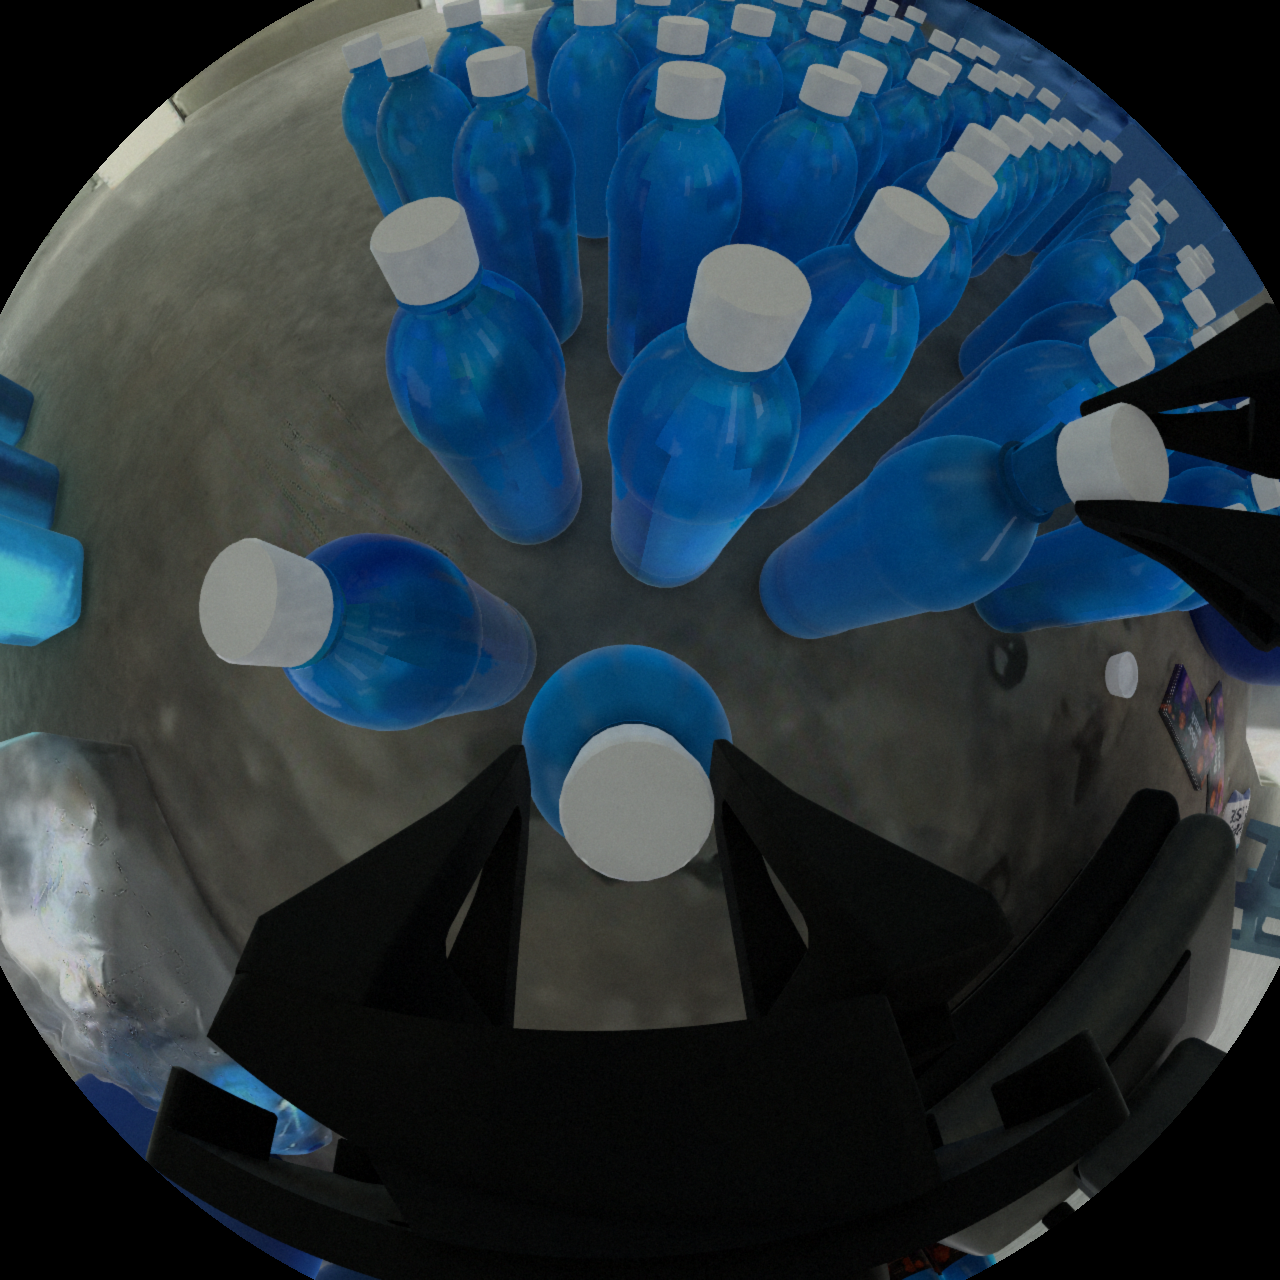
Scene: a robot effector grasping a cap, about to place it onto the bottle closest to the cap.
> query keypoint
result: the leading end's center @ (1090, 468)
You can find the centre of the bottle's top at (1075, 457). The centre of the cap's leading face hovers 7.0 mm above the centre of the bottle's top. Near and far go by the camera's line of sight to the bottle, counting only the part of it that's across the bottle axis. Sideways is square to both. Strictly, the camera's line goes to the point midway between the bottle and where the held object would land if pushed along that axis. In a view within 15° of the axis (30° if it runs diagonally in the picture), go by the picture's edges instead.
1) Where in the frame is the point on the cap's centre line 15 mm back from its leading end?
(1121, 460)
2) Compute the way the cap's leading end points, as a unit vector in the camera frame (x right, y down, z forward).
[0.13, -0.12, 0.98]
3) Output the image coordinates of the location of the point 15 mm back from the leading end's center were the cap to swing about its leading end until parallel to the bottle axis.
(1124, 452)
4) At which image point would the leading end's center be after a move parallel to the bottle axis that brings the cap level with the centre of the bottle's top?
(1075, 475)
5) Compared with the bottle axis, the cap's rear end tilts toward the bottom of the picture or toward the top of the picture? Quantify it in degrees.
6° down
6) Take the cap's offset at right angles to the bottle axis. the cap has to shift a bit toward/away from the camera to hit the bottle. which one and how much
away, 5 mm
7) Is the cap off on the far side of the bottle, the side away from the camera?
No
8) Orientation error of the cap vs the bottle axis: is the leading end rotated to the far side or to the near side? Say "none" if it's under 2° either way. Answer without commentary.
far side
